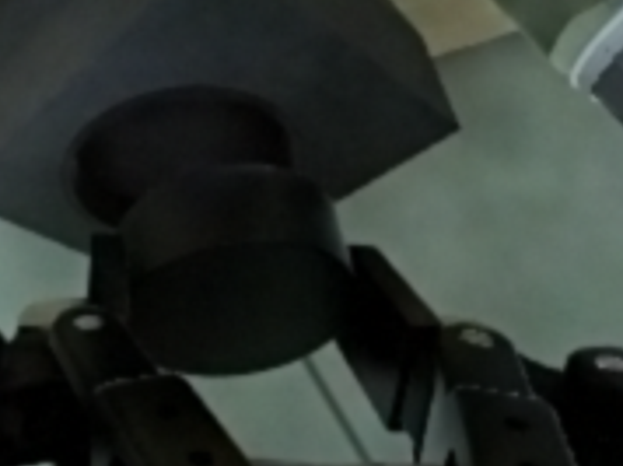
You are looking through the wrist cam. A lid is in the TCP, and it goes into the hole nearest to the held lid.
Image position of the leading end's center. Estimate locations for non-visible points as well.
(224, 242)

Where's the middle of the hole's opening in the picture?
(181, 173)

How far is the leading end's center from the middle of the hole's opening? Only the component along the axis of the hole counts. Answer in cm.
1.83 cm

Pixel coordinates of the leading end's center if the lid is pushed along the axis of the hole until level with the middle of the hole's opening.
(214, 177)

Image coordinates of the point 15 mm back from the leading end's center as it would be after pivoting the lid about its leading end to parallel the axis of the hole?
(232, 301)

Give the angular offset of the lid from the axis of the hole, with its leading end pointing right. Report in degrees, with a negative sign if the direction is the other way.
-1

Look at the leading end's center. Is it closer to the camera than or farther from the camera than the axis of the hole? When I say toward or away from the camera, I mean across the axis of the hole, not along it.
farther

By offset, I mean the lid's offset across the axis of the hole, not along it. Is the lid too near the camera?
No

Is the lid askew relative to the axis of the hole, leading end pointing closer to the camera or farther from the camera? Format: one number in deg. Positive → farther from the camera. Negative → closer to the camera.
+5

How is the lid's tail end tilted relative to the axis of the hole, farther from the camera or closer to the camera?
closer

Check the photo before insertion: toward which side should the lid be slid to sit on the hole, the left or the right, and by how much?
The left, 7.7 mm

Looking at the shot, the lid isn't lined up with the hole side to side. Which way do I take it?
Left
